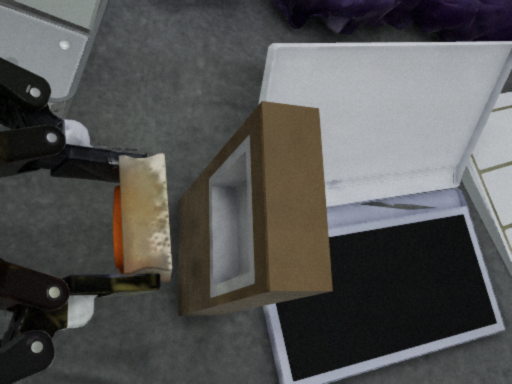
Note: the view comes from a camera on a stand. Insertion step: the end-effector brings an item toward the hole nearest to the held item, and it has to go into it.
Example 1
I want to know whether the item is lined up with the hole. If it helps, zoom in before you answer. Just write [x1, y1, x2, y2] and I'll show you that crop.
[30, 80, 320, 370]
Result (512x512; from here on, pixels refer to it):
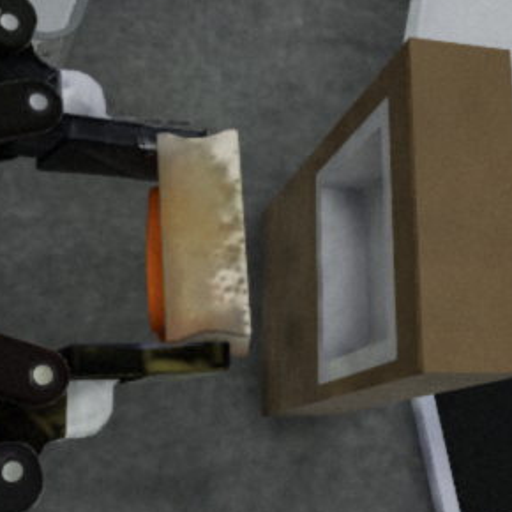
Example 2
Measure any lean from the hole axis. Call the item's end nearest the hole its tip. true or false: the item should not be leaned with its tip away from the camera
false
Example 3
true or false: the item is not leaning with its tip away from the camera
true
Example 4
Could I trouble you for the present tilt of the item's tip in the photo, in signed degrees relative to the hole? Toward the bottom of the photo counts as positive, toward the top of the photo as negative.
-6°
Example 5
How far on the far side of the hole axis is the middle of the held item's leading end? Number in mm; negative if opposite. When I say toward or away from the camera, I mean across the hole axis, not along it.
-1.1
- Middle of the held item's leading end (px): (243, 250)
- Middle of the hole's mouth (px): (350, 252)
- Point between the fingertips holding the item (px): (208, 257)
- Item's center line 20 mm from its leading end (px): (161, 256)
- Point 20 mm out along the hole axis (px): (275, 249)
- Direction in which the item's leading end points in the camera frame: [0.98, -0.06, 0.19]
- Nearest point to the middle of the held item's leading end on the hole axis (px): (242, 248)
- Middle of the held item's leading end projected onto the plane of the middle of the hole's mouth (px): (351, 255)
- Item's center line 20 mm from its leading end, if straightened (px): (161, 247)
